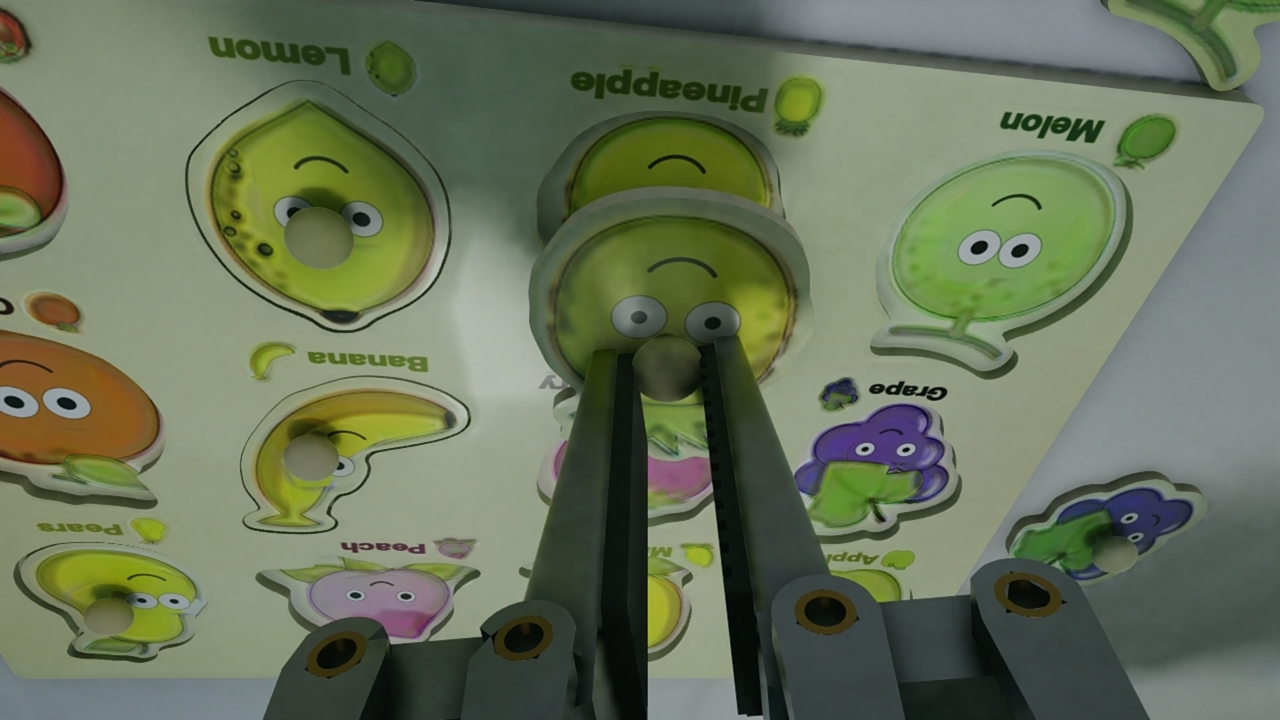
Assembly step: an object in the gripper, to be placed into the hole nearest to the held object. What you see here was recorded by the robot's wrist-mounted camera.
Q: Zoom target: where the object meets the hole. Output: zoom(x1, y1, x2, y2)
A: zoom(440, 20, 1030, 610)
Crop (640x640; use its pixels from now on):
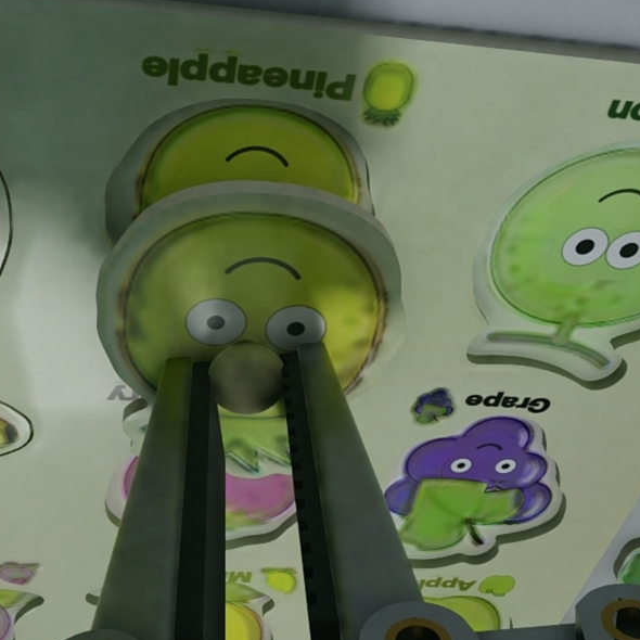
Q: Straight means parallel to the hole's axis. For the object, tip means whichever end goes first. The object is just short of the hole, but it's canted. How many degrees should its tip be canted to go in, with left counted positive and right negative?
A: +3°
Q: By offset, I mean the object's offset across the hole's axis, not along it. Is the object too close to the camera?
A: Yes.
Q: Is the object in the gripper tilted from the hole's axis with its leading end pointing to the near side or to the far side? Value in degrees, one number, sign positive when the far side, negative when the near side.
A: -1
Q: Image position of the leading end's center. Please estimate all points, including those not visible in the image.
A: (247, 343)
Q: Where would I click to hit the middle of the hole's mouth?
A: (235, 254)
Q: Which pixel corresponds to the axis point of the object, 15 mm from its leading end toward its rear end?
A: (251, 406)
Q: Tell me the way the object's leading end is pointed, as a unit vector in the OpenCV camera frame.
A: [-0.01, -0.68, 0.73]
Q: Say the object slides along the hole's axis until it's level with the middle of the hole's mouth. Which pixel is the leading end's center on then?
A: (235, 244)
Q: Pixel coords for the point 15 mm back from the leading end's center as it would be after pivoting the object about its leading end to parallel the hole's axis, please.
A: (255, 404)
